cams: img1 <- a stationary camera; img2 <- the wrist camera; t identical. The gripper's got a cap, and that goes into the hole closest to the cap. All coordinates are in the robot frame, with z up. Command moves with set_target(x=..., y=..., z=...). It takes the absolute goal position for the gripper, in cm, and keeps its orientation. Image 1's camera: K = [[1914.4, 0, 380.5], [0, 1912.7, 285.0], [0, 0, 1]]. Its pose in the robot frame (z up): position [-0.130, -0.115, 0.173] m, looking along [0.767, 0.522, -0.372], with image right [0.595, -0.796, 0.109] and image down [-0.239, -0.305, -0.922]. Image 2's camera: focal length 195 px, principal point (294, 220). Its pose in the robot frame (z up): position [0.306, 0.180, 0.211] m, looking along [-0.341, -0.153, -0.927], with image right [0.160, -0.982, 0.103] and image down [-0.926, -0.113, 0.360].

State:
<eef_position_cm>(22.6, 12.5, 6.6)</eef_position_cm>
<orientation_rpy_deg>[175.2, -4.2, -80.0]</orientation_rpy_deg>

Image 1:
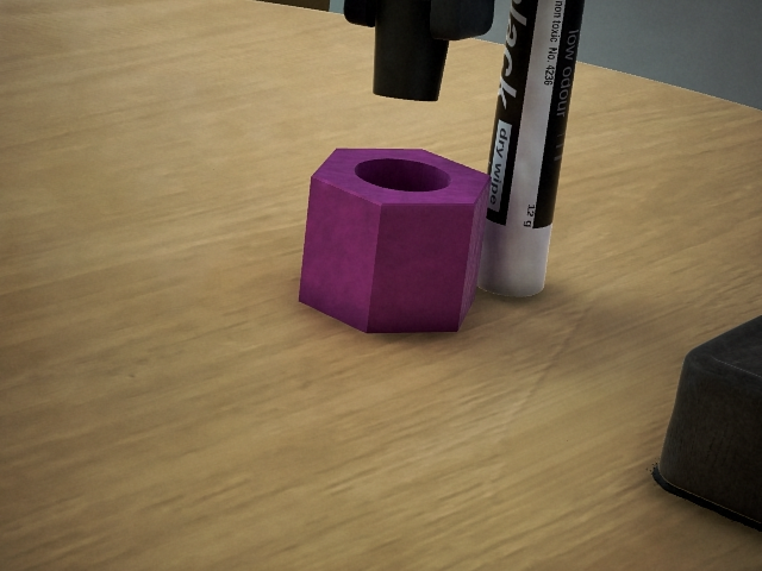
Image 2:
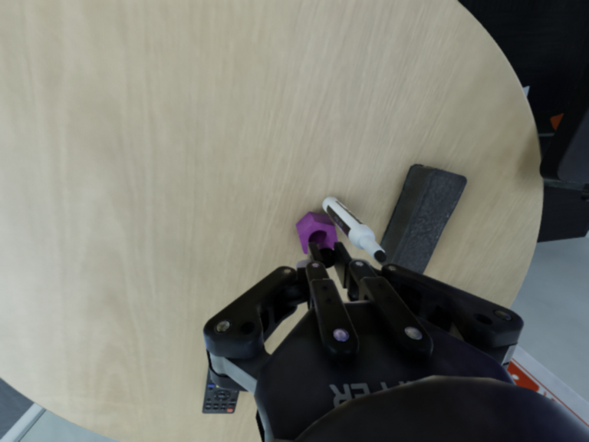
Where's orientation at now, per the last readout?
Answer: [175.2, -4.2, -80.0]
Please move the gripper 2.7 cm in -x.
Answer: set_target(x=19.9, y=12.5, z=6.6)
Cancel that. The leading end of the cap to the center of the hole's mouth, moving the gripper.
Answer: set_target(x=22.7, y=12.4, z=4.7)
